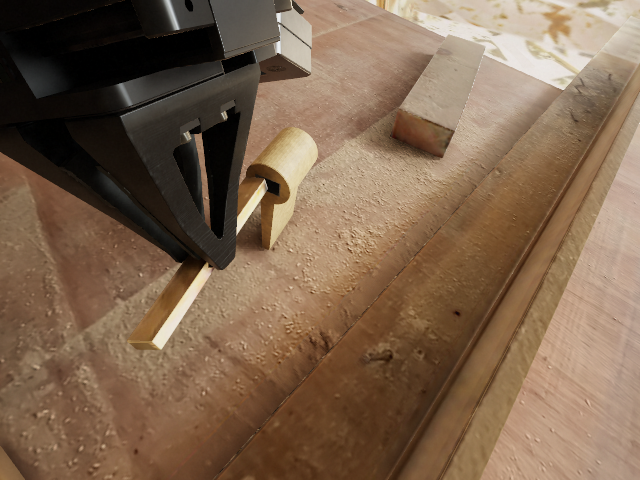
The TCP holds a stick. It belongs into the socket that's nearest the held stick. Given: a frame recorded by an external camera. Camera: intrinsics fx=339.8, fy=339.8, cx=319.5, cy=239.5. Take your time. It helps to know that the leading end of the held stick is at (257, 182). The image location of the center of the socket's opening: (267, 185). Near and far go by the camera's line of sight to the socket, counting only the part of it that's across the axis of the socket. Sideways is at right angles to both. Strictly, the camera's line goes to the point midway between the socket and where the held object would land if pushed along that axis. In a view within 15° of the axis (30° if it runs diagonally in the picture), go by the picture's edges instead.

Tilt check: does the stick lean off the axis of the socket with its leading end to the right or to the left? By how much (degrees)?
left, 3°
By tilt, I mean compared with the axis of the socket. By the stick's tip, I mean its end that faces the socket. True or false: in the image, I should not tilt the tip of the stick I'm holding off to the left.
True
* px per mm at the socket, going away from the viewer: 1.1
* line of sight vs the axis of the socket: 51°
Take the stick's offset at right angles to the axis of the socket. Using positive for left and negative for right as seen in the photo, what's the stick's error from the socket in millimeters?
+5.4 mm
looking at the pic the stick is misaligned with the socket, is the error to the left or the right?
to the left
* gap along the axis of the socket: 2.7 mm
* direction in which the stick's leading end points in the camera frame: [0.31, -0.72, 0.62]
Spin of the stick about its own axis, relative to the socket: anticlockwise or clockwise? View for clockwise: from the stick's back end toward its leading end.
anticlockwise
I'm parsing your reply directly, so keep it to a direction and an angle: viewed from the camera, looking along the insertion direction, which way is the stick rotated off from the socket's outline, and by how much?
counterclockwise 19°
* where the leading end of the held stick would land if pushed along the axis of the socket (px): (259, 179)
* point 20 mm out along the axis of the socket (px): (249, 208)
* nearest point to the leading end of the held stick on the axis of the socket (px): (265, 188)
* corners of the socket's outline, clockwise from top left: (256, 174), (279, 184), (278, 196), (256, 186)
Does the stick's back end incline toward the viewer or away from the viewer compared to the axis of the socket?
toward
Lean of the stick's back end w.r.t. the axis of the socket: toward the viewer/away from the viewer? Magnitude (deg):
toward, 3°
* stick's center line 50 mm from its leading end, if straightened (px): (204, 246)
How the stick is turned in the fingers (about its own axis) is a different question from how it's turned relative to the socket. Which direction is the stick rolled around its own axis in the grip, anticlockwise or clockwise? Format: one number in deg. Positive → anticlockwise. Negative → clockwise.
-5
